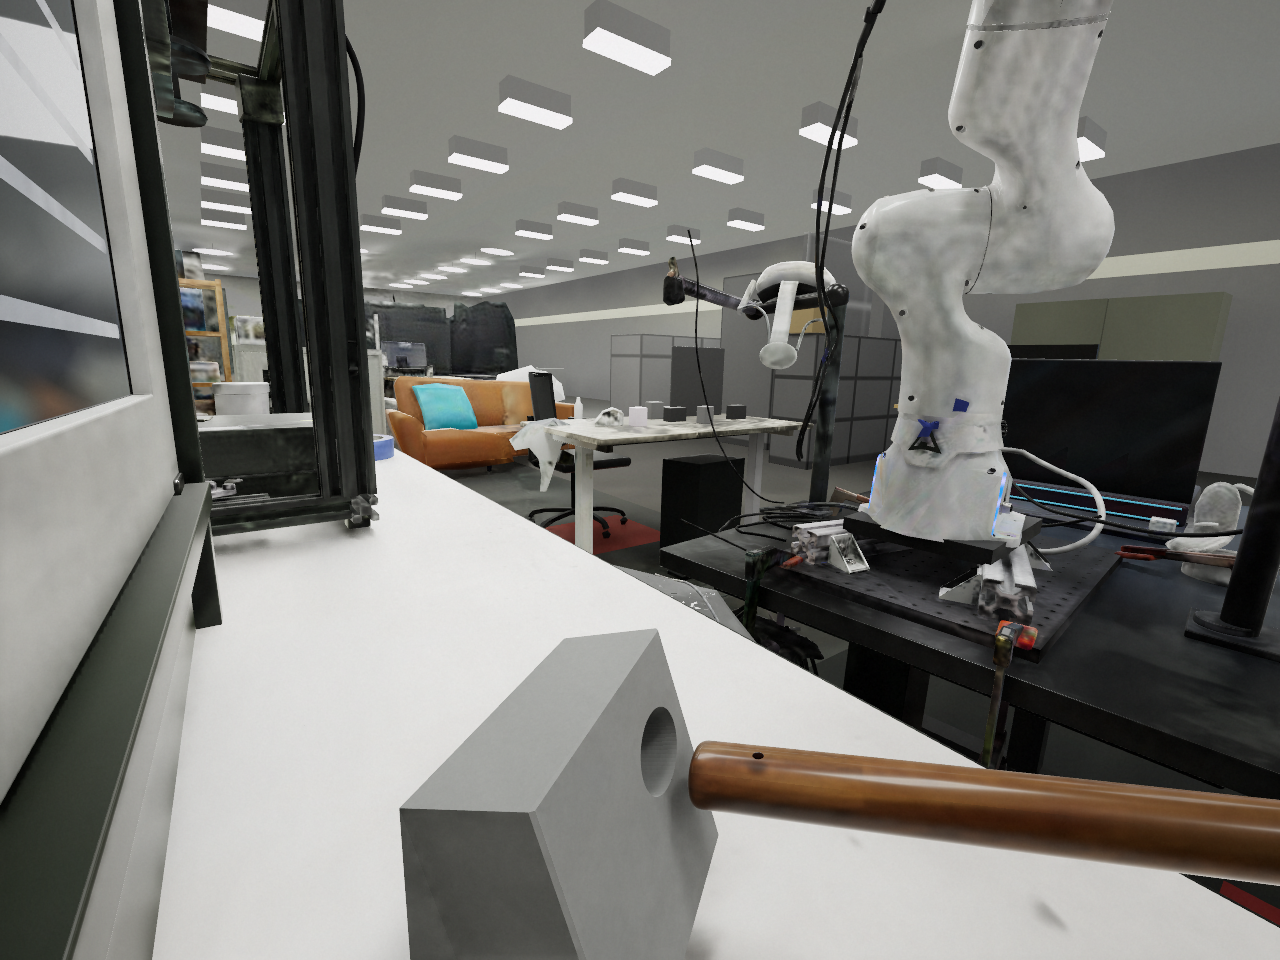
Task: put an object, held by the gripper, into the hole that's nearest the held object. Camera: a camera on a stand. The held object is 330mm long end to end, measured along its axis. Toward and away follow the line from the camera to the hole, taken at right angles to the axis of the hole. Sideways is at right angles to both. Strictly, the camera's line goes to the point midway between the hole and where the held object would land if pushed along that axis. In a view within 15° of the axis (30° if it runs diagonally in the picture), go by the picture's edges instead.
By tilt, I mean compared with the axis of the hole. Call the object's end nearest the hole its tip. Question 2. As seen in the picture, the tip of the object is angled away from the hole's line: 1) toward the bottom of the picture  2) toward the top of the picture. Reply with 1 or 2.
2
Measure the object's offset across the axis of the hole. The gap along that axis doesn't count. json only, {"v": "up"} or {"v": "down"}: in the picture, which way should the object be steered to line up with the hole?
{"v": "up"}
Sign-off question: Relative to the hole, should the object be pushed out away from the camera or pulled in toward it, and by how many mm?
In toward the camera, 5.1 mm
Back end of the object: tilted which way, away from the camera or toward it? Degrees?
Away from the camera, 4°
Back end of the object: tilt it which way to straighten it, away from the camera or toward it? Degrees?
Toward the camera, 4°
